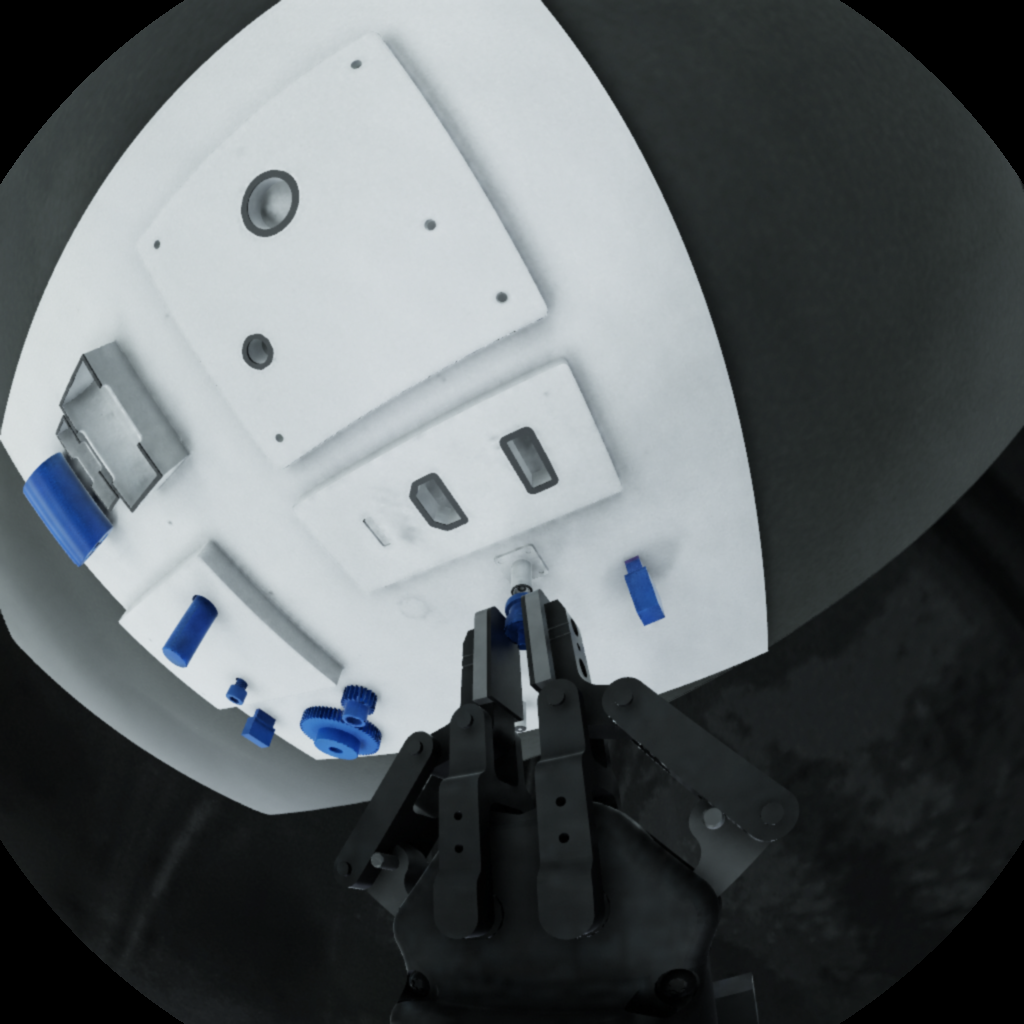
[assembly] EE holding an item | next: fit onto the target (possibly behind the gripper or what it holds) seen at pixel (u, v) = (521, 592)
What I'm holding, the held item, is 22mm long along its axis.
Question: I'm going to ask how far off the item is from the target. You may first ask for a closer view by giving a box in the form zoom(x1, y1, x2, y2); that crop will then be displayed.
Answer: zoom(460, 560, 570, 670)
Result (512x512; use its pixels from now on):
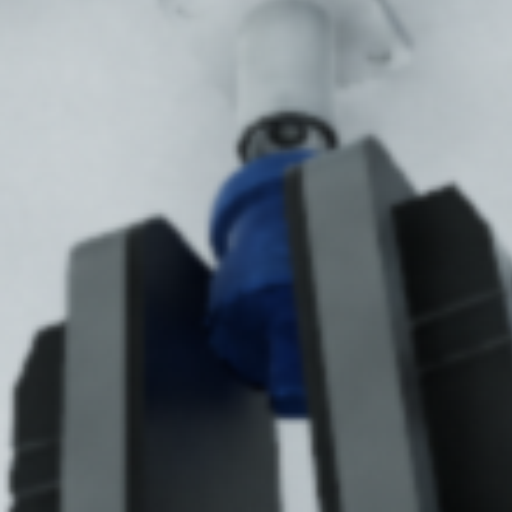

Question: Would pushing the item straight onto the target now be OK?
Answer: No. Tilt the item's back end 6° away from the viewer, pivoting on its leading end. Shift the item 0.6 mm to the left and 3.0 mm toward the viewer. Then push it straight on.

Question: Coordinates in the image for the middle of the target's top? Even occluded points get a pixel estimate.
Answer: [288, 151]

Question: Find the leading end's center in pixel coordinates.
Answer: [296, 212]

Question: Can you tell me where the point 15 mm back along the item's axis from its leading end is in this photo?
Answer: [294, 339]

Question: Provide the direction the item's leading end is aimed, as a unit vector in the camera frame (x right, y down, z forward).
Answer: [0.03, -0.47, 0.88]

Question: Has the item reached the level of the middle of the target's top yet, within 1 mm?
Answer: no

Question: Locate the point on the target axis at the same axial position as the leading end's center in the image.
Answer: [289, 187]

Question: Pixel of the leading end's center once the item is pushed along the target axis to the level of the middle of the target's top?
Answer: [296, 176]

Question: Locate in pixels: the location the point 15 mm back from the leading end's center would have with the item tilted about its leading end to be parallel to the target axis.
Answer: [299, 352]
